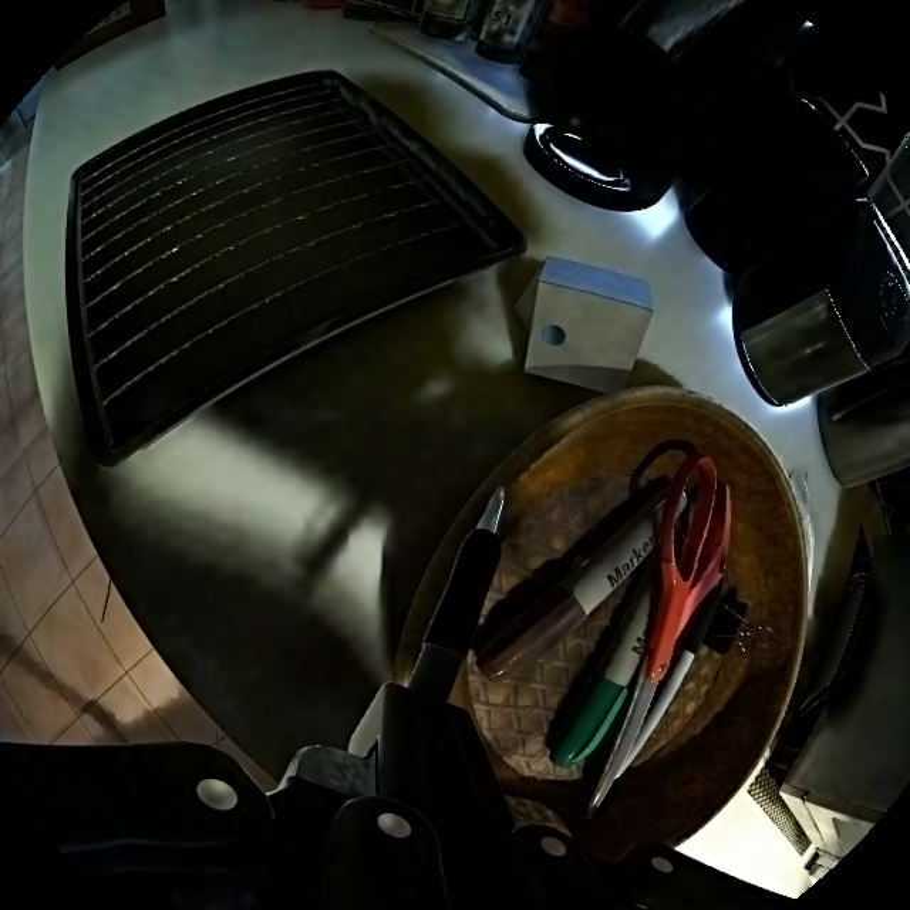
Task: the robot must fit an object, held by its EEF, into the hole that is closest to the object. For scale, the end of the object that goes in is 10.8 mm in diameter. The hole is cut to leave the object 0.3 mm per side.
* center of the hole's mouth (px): (553, 335)

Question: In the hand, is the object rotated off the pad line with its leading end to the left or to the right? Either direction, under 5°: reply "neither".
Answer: neither
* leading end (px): (502, 489)
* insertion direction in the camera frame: [0.32, -0.74, 0.59]
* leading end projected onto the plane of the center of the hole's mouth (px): (550, 324)

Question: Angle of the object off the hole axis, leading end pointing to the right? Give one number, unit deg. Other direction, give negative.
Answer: 1.1
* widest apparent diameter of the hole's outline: 25 px
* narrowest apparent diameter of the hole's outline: 20 px

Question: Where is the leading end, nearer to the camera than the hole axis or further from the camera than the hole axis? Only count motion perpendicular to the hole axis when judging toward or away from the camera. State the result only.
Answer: nearer

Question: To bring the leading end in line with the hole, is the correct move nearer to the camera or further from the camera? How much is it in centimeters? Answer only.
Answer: further, 0.55 cm
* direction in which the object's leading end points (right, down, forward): [0.34, -0.74, 0.59]
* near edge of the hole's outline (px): (556, 325)
